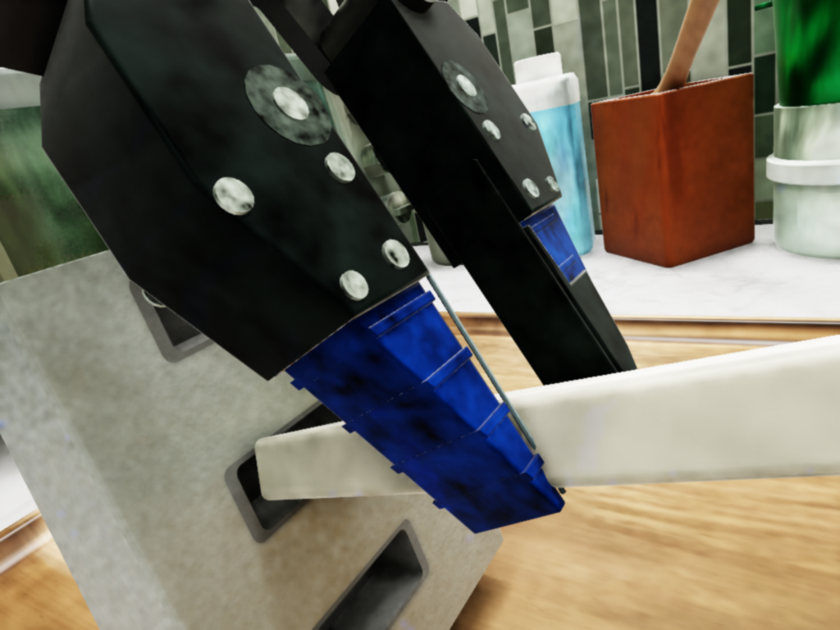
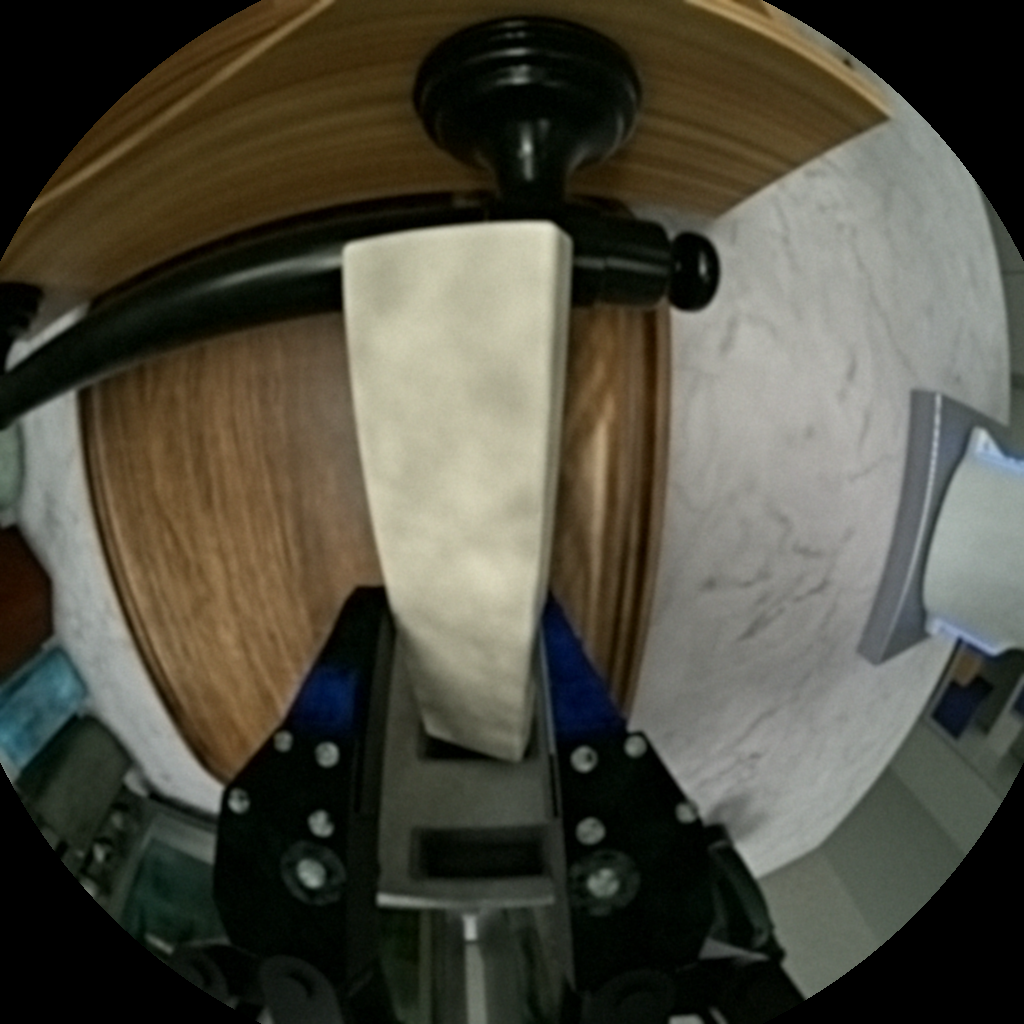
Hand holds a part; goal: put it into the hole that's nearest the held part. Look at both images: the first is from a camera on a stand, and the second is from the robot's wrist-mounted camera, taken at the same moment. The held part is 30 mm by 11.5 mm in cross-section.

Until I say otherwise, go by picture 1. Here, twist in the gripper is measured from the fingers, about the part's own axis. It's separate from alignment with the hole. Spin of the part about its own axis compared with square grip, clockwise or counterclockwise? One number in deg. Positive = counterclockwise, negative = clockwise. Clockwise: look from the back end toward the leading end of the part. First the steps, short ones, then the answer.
Across its leading end, its midline runs from (312, 427) to (321, 482)
Square in the fingers, that would run from (305, 430) to (328, 478)
So it's rolled about 21° clockwise
Final answer: -21
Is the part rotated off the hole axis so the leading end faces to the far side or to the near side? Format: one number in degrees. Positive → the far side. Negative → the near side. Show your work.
Leading end at (317, 454)
50 mm back along its center line: (523, 430)
If it were straight, that would be at (532, 449)
The difference has a component of 7.4 px to the near side
At about 3.18 px/mm, that's 7.4 / 3.18 = 2.3 mm
Its back end leans asin(2.3 / 50) = 3° that way, so its leading end points to the far side
Final answer: 3
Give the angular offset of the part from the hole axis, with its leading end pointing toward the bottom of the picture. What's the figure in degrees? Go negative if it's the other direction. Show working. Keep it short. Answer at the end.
Leading end at (317, 454)
50 mm back along its center line: (523, 430)
If it were straight, that would be at (532, 449)
The difference has a component of 18.9 px toward the top of the picture
At about 6.68 px/mm, that's 18.9 / 6.68 = 2.8 mm
Its back end leans asin(2.8 / 50) = 3° that way, so its leading end points toward the bottom of the picture
Final answer: 3
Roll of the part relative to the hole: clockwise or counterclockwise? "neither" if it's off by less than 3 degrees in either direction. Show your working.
Across its leading end, its midline runs from (312, 427) to (321, 482)
Matched to the hole, that would run from (304, 431) to (329, 478)
So it's rolled about 22° clockwise
Final answer: clockwise
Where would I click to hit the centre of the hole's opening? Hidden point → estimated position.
(308, 453)
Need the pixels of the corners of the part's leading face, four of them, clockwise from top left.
(250, 440), (364, 416), (372, 466), (259, 502)
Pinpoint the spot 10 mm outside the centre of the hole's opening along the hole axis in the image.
(341, 452)
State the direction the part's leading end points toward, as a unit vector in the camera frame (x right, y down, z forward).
[-0.74, 0.23, 0.63]
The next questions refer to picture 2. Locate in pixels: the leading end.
(477, 734)
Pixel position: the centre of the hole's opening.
(477, 739)
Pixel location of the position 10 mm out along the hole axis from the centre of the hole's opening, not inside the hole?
(475, 723)
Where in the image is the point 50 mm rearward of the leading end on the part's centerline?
(468, 632)
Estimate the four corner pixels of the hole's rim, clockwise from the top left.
(427, 721), (528, 718), (532, 756), (424, 758)
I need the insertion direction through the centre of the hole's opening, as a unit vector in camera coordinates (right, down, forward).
[-0.01, 0.89, 0.46]
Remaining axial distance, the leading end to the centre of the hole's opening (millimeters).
2.8 mm
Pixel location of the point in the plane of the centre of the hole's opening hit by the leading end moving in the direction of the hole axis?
(478, 739)
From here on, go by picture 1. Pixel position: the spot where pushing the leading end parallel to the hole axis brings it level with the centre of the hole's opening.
(308, 455)
